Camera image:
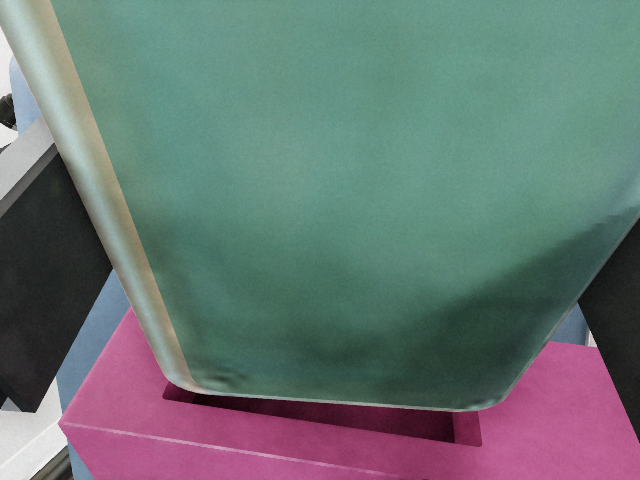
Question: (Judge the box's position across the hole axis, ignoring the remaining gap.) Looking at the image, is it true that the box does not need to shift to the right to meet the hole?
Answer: Yes
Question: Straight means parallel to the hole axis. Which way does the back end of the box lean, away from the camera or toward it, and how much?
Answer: Toward the camera, 6 degrees.
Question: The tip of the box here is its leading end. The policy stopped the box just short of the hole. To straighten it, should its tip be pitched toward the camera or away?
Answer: Its tip should be pitched toward the camera.
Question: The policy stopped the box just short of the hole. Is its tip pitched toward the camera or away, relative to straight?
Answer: Its tip is pitched away from the camera.
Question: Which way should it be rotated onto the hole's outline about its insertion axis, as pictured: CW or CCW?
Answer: CW
